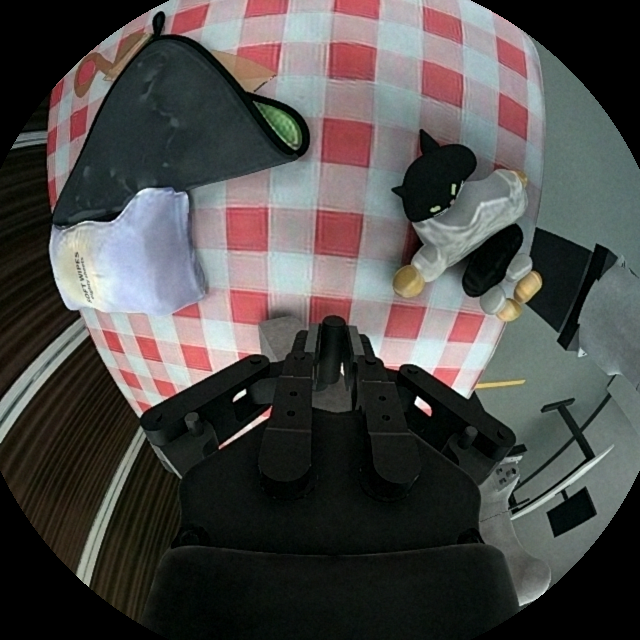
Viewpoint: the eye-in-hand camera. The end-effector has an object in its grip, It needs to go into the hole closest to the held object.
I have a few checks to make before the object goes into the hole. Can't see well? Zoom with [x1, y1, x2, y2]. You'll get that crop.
[280, 290, 400, 410]
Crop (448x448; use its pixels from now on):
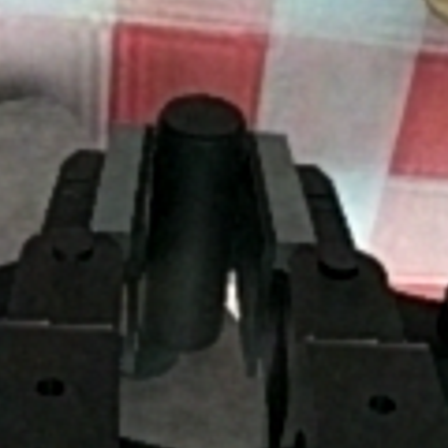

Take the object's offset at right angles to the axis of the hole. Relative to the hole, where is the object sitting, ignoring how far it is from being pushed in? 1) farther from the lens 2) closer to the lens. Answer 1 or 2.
2

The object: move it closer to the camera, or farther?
Farther

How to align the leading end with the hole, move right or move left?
Left

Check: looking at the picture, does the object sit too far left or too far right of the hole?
Too far right
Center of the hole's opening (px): (137, 348)
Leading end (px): (181, 323)
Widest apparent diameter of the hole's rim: 85 px
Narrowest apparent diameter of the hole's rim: 60 px
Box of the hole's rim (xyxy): [95, 319, 180, 379]
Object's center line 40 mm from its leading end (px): (201, 128)
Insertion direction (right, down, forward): [-0.05, 0.85, 0.52]
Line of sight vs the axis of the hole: 44°
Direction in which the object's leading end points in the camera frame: [-0.05, 0.86, 0.50]
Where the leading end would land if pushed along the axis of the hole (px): (177, 366)
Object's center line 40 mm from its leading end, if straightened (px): (199, 131)
